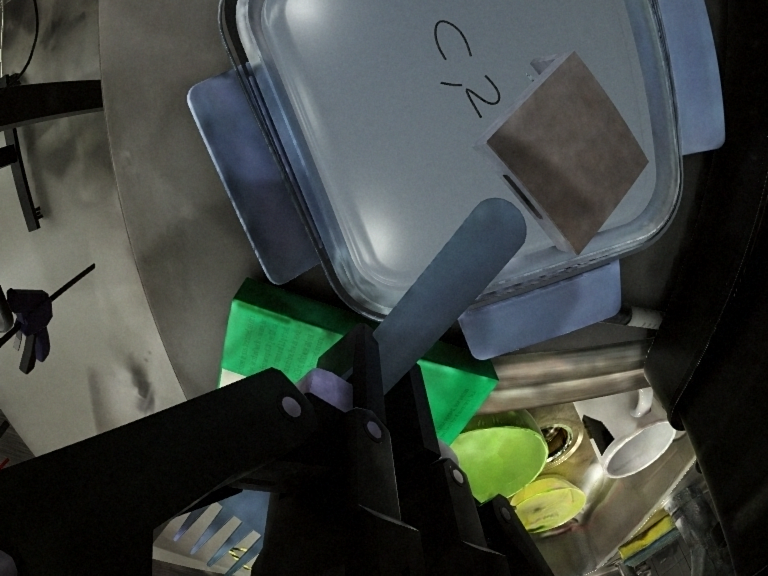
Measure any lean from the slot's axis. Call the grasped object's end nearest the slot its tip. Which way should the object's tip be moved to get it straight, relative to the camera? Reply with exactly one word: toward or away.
toward
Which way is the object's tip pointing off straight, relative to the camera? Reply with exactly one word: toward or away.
away
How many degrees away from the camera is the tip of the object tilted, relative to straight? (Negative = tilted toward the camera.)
4°
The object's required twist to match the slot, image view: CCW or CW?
CW
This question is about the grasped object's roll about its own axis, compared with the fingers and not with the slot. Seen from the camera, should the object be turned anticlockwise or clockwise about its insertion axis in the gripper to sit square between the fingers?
Clockwise
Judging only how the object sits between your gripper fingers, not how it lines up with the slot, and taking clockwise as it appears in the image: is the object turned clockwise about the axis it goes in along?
No
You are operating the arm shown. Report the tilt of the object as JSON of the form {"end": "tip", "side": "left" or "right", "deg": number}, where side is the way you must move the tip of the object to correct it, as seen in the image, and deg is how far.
{"end": "tip", "side": "right", "deg": 3}
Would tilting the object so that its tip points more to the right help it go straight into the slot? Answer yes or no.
yes
